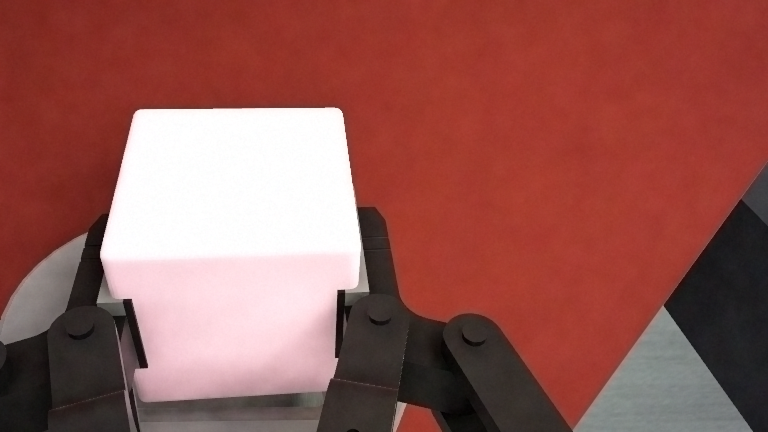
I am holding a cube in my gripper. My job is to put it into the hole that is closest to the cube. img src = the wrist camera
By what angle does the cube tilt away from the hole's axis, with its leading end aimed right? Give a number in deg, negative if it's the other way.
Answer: 11
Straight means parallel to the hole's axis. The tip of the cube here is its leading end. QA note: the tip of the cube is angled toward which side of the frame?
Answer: Right
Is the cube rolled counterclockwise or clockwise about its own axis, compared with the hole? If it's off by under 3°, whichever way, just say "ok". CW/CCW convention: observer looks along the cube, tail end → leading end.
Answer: Clockwise
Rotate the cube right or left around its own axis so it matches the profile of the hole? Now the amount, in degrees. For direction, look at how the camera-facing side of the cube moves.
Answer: Right, 4°
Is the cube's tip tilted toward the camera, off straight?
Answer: No.
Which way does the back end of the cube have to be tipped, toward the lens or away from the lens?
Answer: Away from the lens
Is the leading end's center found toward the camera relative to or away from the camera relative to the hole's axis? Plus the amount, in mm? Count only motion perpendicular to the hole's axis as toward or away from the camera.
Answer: Toward, 3.3 mm
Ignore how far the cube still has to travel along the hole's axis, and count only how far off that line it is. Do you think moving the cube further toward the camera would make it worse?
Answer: Yes
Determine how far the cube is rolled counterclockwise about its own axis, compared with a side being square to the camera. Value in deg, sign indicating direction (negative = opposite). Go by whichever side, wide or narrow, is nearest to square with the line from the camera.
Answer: -5
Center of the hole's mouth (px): (220, 330)
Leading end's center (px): (249, 318)
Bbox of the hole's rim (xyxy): [113, 263, 324, 408]
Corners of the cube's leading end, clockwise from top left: (162, 255), (337, 249), (351, 392), (139, 406)
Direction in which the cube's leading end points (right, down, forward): [-0.07, 0.75, 0.66]
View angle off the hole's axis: 44°
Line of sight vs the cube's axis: 40°
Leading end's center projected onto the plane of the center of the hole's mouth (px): (244, 343)
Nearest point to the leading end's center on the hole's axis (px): (224, 305)
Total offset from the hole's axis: 7.7 mm
